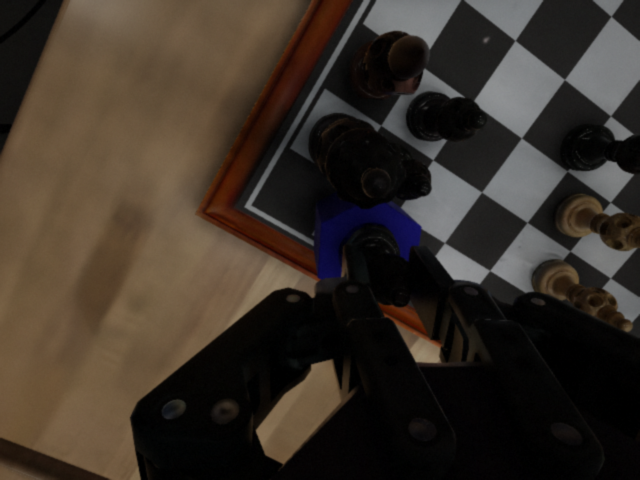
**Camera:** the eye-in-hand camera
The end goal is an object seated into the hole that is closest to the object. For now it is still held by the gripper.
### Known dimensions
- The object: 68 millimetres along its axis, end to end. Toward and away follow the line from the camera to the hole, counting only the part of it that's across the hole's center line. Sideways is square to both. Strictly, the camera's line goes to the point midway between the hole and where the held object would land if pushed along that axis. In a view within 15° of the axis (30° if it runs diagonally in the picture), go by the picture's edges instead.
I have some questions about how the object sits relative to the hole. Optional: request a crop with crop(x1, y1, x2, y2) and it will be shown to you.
crop(280, 130, 500, 350)
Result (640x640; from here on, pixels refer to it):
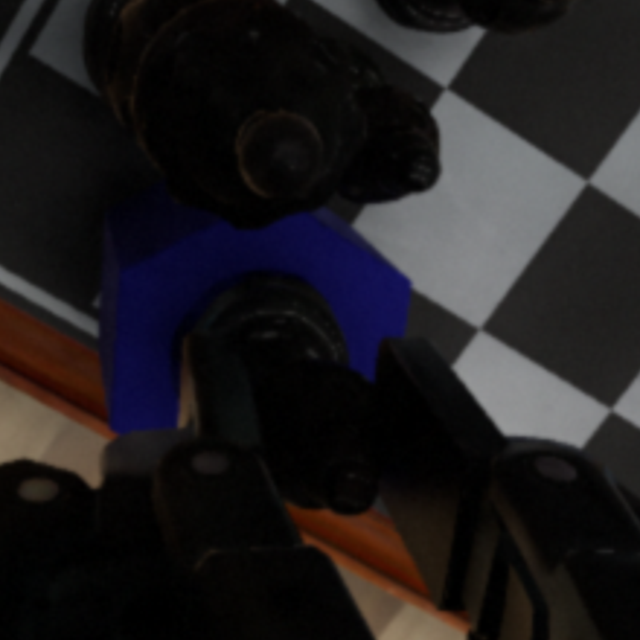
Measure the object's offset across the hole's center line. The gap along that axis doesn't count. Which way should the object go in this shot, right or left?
It should go left.
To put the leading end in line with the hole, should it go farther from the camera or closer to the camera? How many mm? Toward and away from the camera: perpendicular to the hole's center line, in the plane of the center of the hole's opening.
Farther, 0.7 mm
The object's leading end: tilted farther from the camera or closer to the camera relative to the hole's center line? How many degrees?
Farther, 7 deg
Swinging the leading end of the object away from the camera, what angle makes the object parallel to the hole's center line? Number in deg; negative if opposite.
-7
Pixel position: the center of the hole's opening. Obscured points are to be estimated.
(259, 357)
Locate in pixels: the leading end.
(267, 360)
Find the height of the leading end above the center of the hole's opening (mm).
4.6 mm
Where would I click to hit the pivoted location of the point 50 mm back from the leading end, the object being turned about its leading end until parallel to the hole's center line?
(336, 486)
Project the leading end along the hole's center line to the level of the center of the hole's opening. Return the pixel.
(263, 351)
